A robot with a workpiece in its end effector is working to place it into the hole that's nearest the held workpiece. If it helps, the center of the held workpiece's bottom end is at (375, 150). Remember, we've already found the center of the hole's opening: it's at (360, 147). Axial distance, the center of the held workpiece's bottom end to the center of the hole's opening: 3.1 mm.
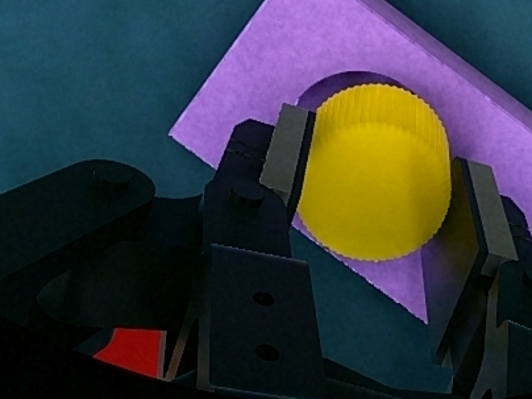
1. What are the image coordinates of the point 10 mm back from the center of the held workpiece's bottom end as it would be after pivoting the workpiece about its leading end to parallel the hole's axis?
(369, 167)
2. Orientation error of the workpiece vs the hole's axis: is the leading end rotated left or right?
left
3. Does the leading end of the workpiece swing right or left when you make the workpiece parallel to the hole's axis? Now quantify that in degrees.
right, 6°
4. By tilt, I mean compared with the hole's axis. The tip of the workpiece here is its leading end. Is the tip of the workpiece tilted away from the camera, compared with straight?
No
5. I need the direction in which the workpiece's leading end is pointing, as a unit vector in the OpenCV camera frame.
[0.02, -0.34, 0.94]
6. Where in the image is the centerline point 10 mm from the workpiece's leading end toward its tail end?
(373, 174)
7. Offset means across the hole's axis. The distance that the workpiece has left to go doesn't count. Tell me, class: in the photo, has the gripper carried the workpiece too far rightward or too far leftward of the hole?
It has carried it too far rightward.
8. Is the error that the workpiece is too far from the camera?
No
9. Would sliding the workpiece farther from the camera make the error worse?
No
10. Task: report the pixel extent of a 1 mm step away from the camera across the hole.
4.6
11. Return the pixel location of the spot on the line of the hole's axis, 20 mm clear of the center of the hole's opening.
(346, 182)
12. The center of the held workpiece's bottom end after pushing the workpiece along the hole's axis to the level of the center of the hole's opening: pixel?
(377, 145)
